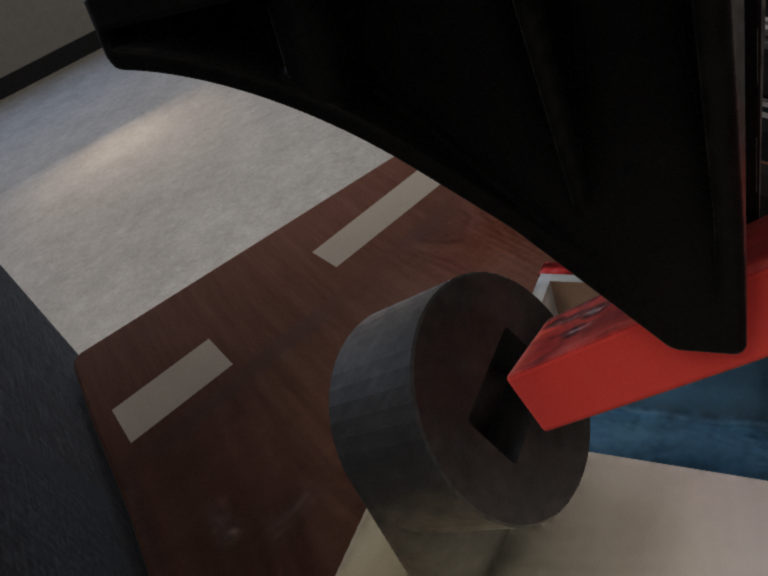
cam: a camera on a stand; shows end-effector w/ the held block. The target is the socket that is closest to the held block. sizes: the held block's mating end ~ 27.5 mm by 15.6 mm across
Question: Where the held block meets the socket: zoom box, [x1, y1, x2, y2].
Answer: [358, 166, 768, 576]
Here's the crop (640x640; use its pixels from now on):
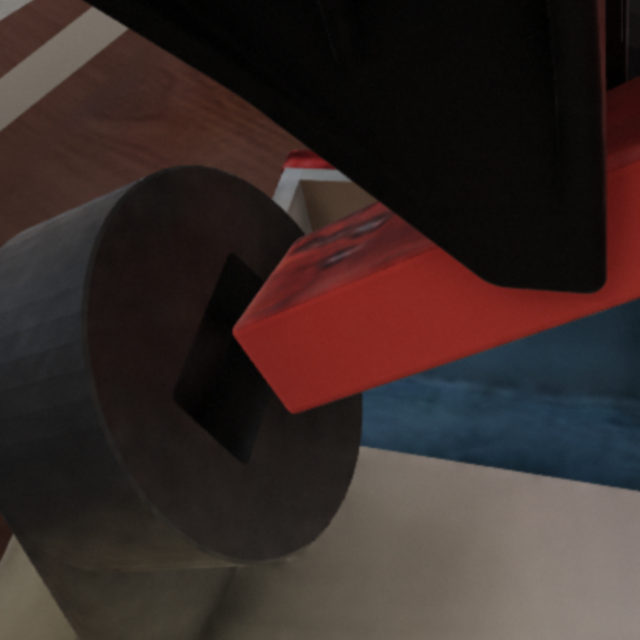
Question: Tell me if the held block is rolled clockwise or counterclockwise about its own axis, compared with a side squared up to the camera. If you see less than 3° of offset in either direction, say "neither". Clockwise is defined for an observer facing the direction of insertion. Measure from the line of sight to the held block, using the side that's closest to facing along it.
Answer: Counterclockwise
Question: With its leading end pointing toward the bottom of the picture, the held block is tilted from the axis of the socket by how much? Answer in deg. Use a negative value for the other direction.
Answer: 6
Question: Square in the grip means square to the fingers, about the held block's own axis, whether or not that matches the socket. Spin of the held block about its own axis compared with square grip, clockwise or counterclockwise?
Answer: Clockwise
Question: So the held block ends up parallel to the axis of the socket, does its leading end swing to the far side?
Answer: Yes
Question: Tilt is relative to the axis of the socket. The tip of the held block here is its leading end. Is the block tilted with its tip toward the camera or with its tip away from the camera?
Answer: It's tilted 3° with its tip toward the camera.
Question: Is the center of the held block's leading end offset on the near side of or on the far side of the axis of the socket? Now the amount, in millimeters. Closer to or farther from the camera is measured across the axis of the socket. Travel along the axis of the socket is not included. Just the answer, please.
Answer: Far side, 6.2 mm
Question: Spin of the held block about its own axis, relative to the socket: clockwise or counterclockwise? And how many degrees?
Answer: Clockwise, 17°
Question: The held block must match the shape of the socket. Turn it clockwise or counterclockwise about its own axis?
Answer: Counterclockwise
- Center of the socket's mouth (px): (238,354)
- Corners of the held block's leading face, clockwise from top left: (292,238), (348,316), (289,420), (225,332)
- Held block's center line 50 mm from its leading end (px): (619,189)
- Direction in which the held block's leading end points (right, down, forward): [-0.62, 0.40, 0.67]
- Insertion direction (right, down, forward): [-0.61, 0.29, 0.74]
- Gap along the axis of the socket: 6.2 mm
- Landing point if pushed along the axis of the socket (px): (259,331)
